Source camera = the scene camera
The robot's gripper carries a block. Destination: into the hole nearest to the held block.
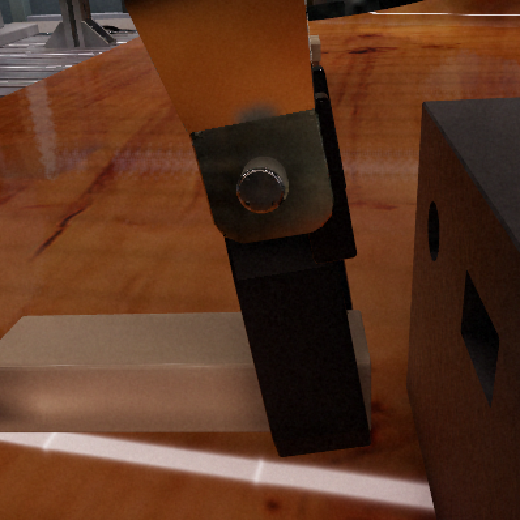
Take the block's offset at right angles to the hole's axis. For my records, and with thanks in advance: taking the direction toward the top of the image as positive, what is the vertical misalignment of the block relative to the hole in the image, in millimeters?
-6 mm
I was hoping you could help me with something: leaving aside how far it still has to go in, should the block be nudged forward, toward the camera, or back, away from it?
forward
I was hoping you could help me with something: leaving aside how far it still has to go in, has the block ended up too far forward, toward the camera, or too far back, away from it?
back
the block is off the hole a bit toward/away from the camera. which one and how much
away, 4 mm
